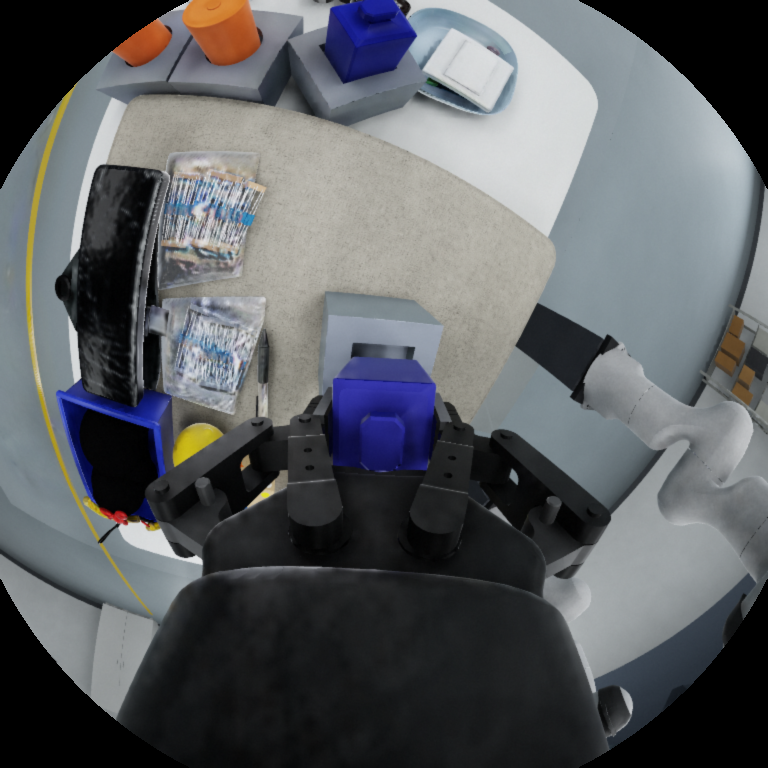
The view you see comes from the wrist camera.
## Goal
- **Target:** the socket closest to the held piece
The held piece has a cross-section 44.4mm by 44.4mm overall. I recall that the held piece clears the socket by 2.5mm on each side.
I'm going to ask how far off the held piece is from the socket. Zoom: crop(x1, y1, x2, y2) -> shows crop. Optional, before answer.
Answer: crop(280, 200, 610, 530)
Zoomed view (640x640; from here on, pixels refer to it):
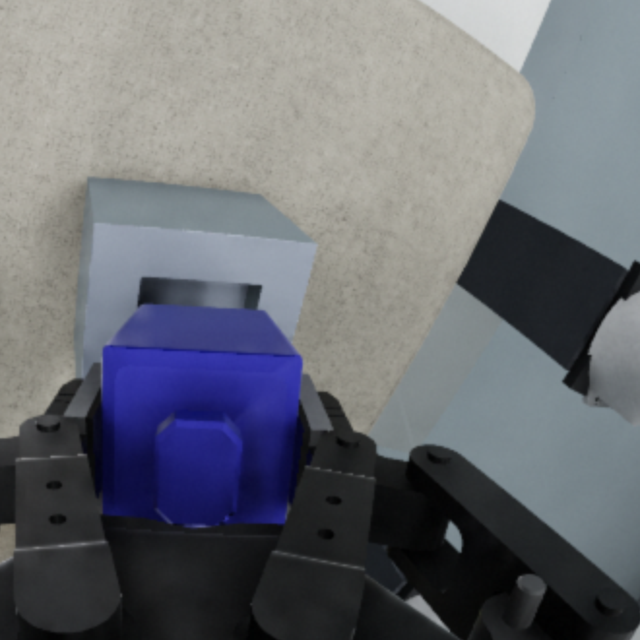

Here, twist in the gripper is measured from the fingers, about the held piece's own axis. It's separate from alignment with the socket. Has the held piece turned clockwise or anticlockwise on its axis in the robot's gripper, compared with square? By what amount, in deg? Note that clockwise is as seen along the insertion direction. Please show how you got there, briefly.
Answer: Across its leading end, its midline runs from (138, 365) to (262, 371)
Square in the fingers, that would run from (138, 365) to (262, 371)
So it's rolled about 0°
So: 0 deg

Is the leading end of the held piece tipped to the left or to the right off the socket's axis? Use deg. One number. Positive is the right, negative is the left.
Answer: +5

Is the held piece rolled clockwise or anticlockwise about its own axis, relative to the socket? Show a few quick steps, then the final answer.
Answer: Across its leading end, its midline runs from (138, 365) to (262, 371)
Matched to the socket, that would run from (138, 360) to (261, 376)
So it's rolled about 4° anticlockwise
So: Anticlockwise

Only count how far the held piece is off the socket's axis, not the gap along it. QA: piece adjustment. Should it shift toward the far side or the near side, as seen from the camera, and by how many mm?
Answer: Far side, 5.2 mm

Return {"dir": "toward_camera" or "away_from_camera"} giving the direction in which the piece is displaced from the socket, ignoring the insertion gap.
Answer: {"dir": "toward_camera"}

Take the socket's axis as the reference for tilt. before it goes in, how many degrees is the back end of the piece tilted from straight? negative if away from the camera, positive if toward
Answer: +23°

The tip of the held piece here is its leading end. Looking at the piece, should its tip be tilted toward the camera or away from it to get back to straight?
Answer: toward

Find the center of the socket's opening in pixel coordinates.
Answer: (193, 336)

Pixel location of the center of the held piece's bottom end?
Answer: (200, 368)

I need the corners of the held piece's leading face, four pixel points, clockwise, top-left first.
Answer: (140, 303), (266, 310), (257, 430), (136, 423)

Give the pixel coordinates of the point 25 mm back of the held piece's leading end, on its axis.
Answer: (199, 386)

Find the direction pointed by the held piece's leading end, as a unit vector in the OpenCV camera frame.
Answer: [0.01, -0.21, 0.98]

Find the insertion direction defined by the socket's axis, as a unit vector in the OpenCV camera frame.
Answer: [-0.22, -0.51, 0.83]

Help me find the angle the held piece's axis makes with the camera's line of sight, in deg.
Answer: 13

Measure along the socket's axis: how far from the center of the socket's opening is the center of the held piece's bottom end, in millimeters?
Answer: 30.8 mm

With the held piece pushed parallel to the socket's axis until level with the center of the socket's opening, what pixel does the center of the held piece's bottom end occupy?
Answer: (183, 328)
